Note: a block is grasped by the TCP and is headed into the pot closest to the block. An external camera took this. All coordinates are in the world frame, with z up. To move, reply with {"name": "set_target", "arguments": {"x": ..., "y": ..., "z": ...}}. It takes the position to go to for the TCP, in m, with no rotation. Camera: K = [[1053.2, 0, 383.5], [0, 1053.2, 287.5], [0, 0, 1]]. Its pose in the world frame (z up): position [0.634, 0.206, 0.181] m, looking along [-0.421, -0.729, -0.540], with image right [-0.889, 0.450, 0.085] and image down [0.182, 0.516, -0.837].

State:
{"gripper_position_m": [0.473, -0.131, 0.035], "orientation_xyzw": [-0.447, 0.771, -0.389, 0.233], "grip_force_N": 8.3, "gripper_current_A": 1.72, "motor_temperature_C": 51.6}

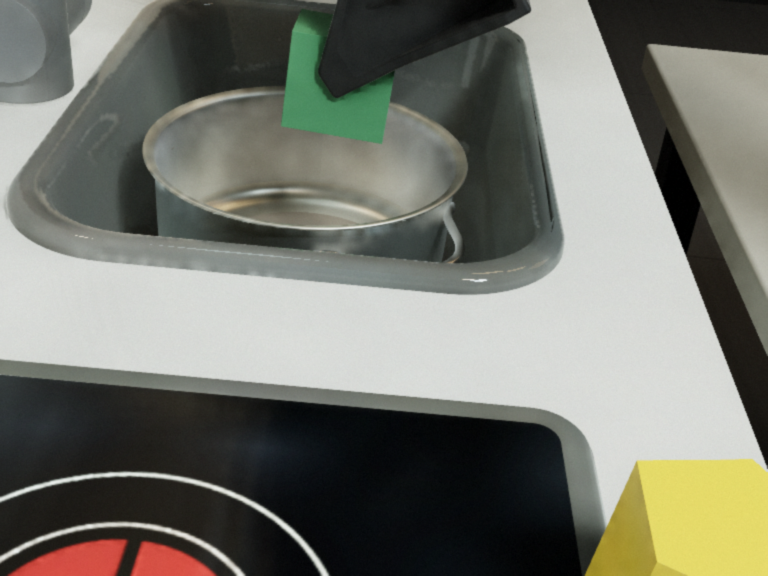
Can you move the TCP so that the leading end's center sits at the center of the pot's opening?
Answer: {"name": "set_target", "arguments": {"x": 0.486, "y": -0.126, "z": 0.028}}
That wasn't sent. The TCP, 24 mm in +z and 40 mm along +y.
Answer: {"name": "set_target", "arguments": {"x": 0.473, "y": -0.091, "z": 0.059}}
